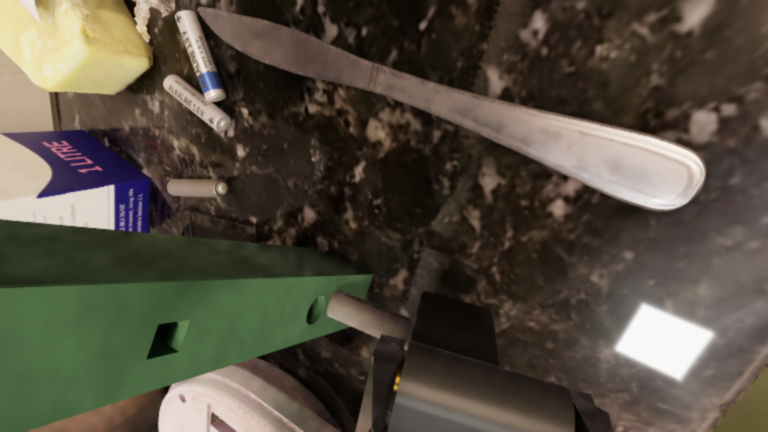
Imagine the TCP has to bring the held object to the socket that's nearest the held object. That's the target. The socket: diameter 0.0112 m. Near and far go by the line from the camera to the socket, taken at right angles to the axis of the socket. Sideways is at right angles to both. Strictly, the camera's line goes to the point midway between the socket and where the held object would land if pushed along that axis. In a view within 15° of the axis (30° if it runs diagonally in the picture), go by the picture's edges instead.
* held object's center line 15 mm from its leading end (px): (368, 317)
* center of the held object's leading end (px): (332, 302)
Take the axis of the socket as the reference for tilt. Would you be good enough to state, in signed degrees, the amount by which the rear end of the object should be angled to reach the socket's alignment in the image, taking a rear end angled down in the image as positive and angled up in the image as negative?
+3°
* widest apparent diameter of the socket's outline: 31 px
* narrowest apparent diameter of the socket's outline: 14 px
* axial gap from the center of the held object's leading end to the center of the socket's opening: 5 mm
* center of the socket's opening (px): (316, 310)
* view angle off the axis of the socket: 63°
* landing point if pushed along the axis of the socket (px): (322, 297)
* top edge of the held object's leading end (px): (338, 289)
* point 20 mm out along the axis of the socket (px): (361, 333)
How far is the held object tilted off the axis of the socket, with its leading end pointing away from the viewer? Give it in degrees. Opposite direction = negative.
-2
